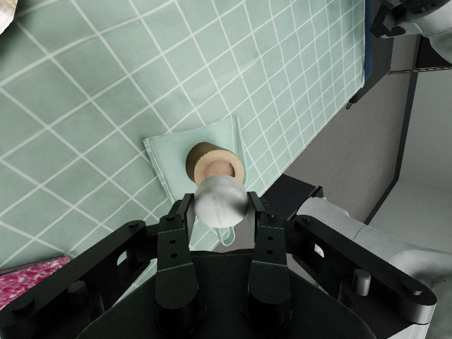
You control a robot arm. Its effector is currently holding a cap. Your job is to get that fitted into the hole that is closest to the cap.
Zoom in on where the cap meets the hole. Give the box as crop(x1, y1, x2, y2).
crop(140, 90, 290, 240)
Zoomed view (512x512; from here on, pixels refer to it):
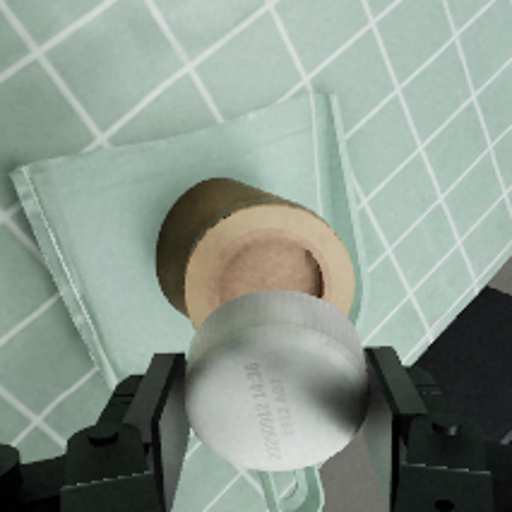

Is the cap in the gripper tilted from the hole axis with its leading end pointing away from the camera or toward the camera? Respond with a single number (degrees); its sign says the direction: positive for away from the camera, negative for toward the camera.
-13.9

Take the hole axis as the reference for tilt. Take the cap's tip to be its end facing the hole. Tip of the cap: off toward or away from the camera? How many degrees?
Toward, 13.9°

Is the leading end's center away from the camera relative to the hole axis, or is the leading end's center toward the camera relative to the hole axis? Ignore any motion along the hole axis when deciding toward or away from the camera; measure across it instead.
Toward

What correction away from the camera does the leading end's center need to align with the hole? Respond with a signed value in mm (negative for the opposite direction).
15.3
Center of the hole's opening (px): (270, 289)
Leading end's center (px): (276, 362)
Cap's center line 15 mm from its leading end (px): (277, 406)
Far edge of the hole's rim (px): (281, 338)
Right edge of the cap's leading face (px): (363, 348)
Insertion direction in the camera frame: [-0.11, -0.28, 0.96]
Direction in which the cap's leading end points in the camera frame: [-0.04, -0.52, 0.86]

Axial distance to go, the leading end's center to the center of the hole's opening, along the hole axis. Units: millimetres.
Unclear from this far: about 99 to 126 mm. A closer look would settle it.
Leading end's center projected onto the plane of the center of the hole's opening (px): (253, 254)
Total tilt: 15.6°
